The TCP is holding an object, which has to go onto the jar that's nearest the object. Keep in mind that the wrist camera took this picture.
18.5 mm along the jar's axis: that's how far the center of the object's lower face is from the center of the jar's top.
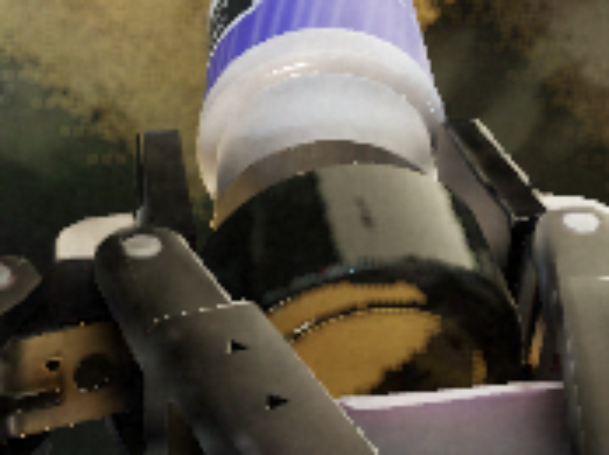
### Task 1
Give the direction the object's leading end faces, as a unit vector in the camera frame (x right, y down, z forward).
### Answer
[0.00, -0.47, 0.88]
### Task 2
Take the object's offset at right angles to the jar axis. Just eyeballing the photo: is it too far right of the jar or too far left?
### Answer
It's too far right.
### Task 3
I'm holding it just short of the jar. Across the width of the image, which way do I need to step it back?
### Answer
To the left.
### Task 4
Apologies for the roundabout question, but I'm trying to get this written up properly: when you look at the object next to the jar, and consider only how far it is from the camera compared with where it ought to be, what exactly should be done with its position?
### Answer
Move it farther from the camera
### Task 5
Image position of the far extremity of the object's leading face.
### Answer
(347, 386)
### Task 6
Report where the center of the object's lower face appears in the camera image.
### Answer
(340, 287)
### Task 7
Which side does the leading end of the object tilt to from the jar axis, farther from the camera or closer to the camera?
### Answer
farther
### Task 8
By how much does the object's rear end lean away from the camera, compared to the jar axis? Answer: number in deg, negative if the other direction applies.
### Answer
-5
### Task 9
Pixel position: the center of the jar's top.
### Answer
(328, 231)
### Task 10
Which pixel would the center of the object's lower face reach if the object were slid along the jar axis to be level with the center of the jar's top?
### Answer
(334, 201)
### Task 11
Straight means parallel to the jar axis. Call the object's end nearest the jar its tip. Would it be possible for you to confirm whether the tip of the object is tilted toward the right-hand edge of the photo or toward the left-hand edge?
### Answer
It is tilted toward the left-hand edge.
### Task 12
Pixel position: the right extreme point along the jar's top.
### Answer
(445, 221)
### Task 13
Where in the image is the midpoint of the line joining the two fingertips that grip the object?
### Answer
(305, 177)
